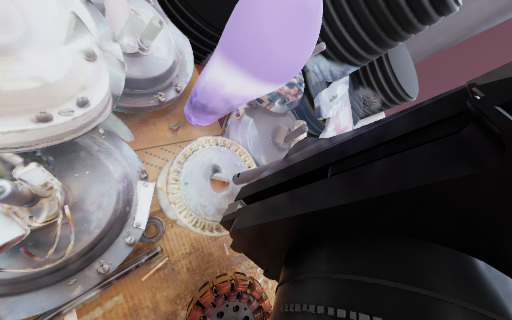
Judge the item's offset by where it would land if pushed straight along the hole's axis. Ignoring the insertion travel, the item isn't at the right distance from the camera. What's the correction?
Bring it closer to the camera.
